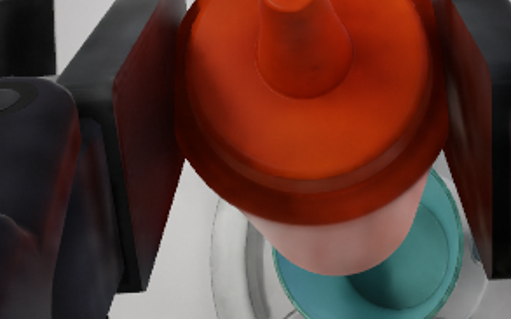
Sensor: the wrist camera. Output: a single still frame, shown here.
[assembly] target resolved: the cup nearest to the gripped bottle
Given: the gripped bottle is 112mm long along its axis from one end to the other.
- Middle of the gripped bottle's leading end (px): (335, 189)
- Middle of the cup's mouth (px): (364, 237)
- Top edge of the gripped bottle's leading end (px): (333, 109)
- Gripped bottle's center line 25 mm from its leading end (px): (330, 167)
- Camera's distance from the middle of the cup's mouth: 21.8 cm
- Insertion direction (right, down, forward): [0.22, 0.37, 0.90]
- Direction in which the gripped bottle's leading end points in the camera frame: [0.09, 0.41, 0.91]
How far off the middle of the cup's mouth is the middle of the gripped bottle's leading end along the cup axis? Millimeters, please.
Hard to tell when looking along the axis: probably 31 to 54 mm. A side view would help.
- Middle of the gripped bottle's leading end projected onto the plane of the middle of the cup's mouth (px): (360, 207)
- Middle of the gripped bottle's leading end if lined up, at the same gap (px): (340, 224)
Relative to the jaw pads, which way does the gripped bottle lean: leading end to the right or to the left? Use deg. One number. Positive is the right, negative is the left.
1
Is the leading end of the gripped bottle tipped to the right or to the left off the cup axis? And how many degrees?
8° left
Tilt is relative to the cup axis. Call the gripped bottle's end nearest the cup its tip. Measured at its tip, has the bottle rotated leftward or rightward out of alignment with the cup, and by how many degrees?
Leftward, 8°
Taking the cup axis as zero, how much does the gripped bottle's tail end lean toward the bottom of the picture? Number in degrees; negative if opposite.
-2
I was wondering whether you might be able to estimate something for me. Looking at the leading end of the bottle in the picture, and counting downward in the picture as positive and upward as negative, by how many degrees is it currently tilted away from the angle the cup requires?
+2°
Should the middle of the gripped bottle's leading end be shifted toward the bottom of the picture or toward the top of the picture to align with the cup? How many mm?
7.2 mm down
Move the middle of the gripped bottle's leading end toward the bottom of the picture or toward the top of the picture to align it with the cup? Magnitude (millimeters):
7.2 mm down
